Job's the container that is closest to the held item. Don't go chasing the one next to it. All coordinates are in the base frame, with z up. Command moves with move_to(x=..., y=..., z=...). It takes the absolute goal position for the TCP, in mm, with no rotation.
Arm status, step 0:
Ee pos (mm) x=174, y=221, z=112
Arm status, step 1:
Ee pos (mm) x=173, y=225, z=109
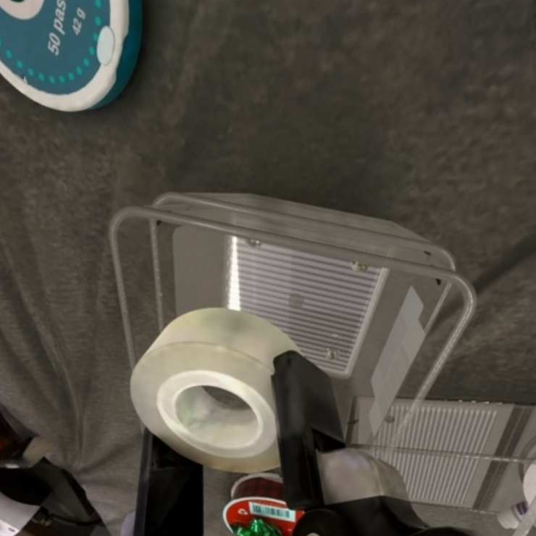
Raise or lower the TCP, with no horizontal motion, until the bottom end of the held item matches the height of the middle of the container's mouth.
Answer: move_to(x=173, y=225, z=107)

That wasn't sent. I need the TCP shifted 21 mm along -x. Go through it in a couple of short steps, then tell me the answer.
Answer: Now at x=173, y=225, z=109
Move by x=-21, y=0, z=0
x: 173 - 21 = 152
y: 225 + 0 = 225
z: 109 + 0 = 109
Answer: move_to(x=152, y=225, z=109)

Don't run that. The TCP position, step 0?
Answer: x=174, y=221, z=112
